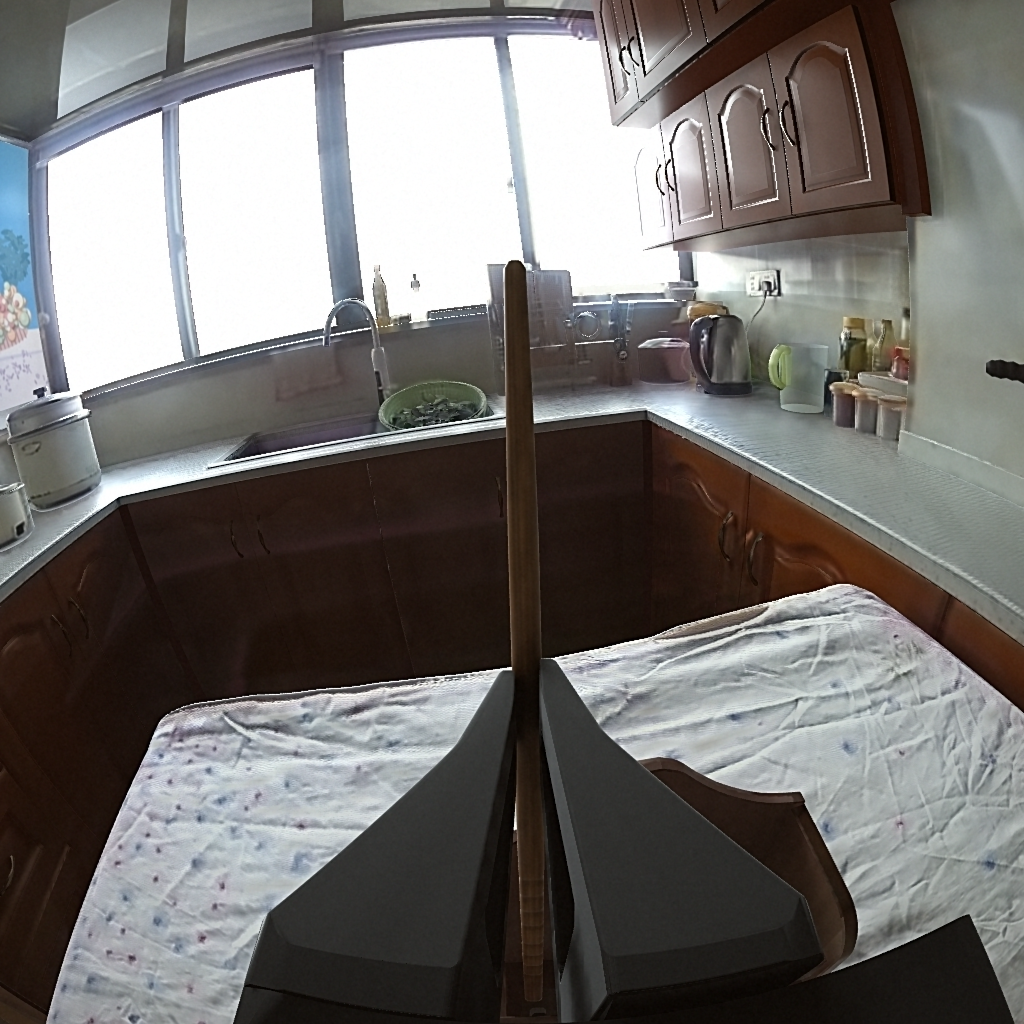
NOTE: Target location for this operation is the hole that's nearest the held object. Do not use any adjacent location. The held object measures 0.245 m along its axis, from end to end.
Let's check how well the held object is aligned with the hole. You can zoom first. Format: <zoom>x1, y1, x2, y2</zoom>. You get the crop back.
<zoom>490, 924, 590, 1024</zoom>
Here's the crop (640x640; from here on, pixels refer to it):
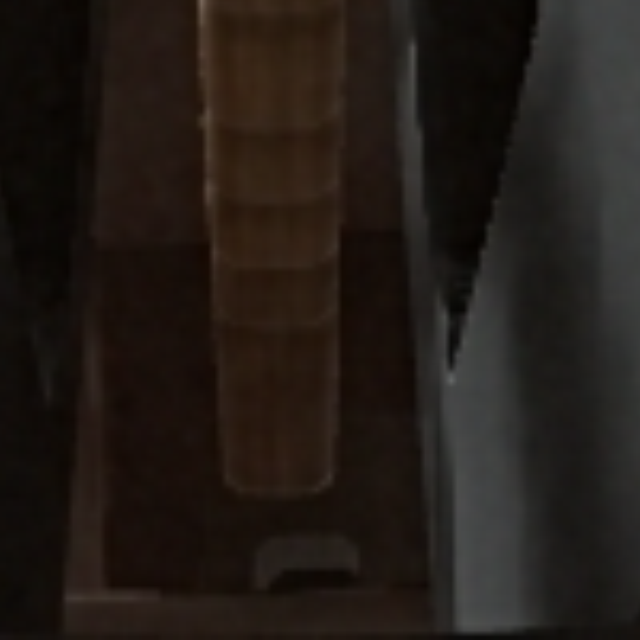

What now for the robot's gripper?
Swing the held object's back end 4° to the left and 8° toward the bottom of the picture, pivoting on its lower end. Shift the held object 1.4 mm to the left and 1.6 mm toward the top of the picture. Then slide it straight in.

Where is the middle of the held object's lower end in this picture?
(278, 453)

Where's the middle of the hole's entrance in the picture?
(306, 578)

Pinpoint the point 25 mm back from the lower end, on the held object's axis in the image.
(275, 307)

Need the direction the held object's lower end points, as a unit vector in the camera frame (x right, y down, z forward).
[0.03, 0.97, 0.25]

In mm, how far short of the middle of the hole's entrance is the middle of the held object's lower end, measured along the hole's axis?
Can't tell exactly when looking along the axis: about 33 to 63 mm. A side view would help.

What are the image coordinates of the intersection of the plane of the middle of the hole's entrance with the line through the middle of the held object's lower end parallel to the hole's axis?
(325, 596)
